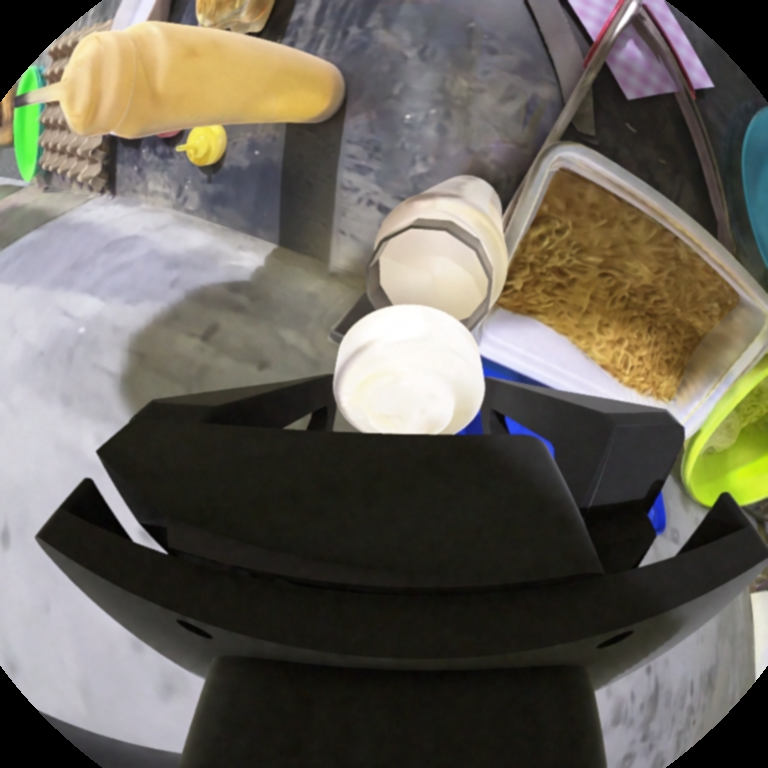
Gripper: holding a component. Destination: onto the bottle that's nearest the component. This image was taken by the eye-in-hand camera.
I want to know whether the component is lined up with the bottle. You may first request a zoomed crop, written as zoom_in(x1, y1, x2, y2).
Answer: zoom_in(240, 140, 600, 500)
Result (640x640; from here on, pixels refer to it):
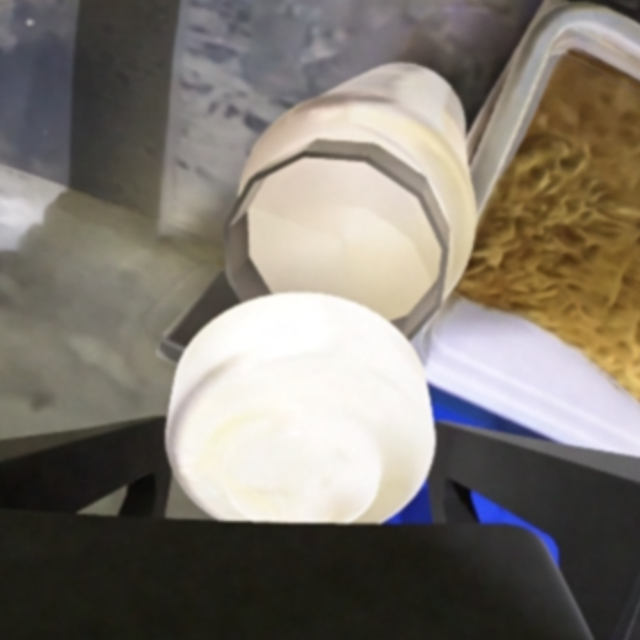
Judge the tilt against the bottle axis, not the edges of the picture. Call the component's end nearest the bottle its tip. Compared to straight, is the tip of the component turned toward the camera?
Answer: Yes
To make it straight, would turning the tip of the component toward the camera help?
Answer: No
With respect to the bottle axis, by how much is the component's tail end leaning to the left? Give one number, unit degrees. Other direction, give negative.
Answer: -16
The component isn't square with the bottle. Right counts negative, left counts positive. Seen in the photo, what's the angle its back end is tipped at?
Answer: -16°
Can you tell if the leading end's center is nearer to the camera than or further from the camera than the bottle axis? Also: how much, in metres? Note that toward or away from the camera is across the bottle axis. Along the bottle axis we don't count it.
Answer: Further, 0.0231 m
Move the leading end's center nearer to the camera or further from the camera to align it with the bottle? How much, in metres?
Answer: Nearer, 0.0231 m
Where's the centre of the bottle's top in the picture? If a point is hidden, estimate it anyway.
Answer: (331, 264)
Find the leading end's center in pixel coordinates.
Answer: (301, 403)
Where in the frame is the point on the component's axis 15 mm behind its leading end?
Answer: (301, 457)
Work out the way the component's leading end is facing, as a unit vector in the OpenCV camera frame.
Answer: [0.05, -0.73, 0.68]
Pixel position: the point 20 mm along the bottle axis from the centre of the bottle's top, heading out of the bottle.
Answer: (310, 305)
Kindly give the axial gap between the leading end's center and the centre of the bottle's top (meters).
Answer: 0.0192 m
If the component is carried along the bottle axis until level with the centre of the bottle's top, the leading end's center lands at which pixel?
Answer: (321, 355)
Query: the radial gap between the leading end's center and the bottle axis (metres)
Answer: 0.0240 m
